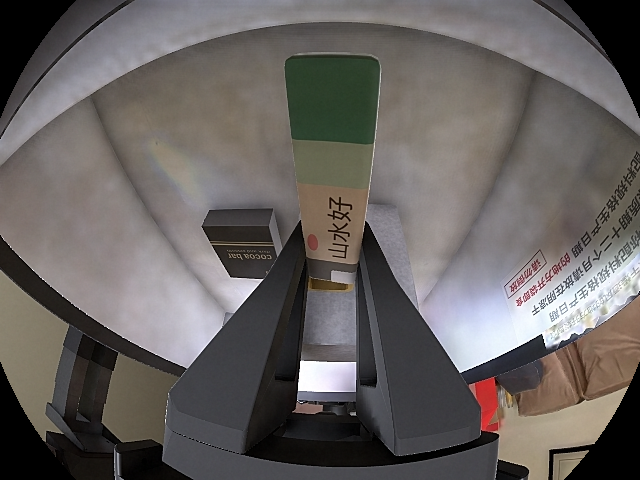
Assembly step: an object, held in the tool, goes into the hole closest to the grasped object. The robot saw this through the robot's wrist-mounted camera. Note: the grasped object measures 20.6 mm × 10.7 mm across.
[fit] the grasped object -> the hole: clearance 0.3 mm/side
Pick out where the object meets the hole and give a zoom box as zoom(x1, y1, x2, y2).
zoom(200, 90, 430, 320)
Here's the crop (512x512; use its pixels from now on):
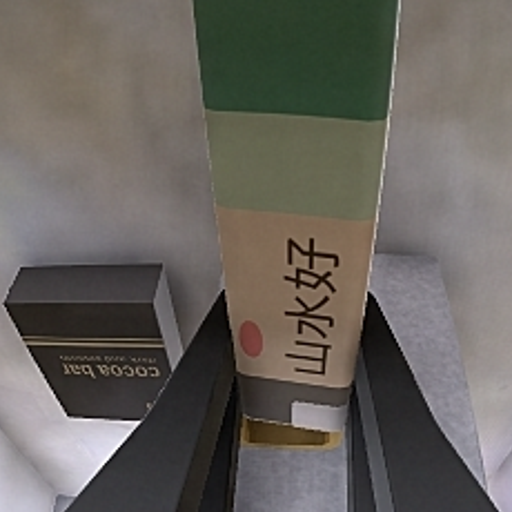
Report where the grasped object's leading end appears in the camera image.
(295, 409)
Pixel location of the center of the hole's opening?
(287, 423)
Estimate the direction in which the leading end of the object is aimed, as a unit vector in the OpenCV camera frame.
[0.03, 0.65, 0.76]
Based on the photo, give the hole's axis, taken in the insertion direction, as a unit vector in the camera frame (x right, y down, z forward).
[0.03, 0.64, 0.76]
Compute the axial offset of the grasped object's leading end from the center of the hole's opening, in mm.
17.0 mm
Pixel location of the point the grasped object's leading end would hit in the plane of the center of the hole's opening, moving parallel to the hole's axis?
(294, 449)
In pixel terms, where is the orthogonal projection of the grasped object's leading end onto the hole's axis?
(287, 381)
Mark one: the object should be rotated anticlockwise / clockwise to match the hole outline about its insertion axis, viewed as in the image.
anticlockwise
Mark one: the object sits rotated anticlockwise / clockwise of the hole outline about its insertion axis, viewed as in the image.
clockwise
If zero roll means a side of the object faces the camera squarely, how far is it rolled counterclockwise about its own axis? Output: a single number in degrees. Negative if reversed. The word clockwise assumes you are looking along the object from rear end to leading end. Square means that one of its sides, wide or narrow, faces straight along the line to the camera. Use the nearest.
-9
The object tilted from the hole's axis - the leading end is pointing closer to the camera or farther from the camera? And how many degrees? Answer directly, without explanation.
0°
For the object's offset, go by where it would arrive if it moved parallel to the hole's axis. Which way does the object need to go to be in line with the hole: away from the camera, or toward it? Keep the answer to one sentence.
It needs to go away from the camera.
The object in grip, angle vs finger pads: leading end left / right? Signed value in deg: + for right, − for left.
0
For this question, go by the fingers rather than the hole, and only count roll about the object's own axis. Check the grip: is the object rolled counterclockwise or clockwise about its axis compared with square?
clockwise
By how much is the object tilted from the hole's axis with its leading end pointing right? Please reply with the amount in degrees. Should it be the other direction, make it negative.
0
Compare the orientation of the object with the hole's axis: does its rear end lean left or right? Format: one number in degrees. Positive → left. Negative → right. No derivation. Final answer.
0
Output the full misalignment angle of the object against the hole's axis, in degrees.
0°
